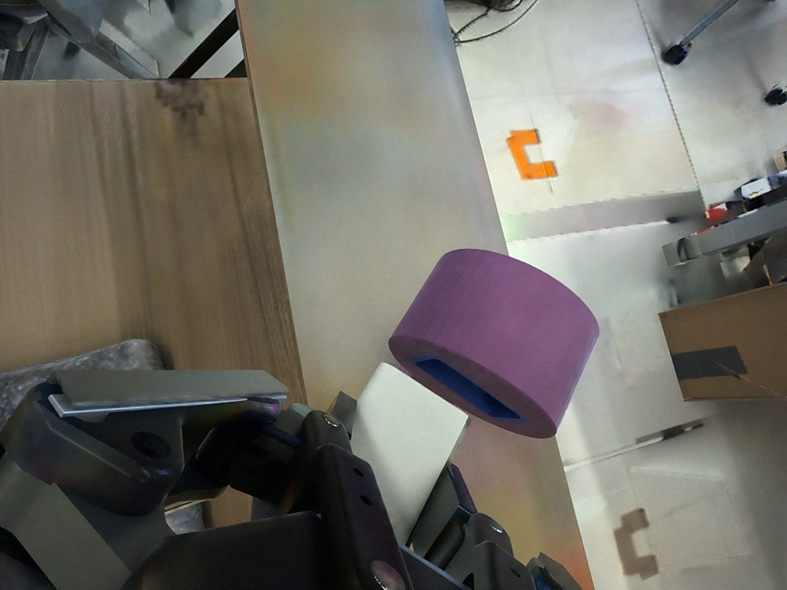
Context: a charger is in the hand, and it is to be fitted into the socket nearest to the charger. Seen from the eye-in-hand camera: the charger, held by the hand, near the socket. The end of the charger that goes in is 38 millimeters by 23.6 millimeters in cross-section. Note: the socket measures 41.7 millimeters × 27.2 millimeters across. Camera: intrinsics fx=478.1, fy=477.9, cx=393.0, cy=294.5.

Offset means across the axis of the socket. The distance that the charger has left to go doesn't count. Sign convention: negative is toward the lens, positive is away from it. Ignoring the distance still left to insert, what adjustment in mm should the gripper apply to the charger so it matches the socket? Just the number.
14.1
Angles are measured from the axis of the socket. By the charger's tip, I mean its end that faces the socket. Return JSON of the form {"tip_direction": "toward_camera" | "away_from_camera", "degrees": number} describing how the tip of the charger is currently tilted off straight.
{"tip_direction": "away_from_camera", "degrees": 2.9}
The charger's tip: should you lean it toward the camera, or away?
toward
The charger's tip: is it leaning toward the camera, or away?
away
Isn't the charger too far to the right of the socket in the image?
No
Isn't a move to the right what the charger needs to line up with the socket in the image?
Yes
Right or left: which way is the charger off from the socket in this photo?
It's off to the left.
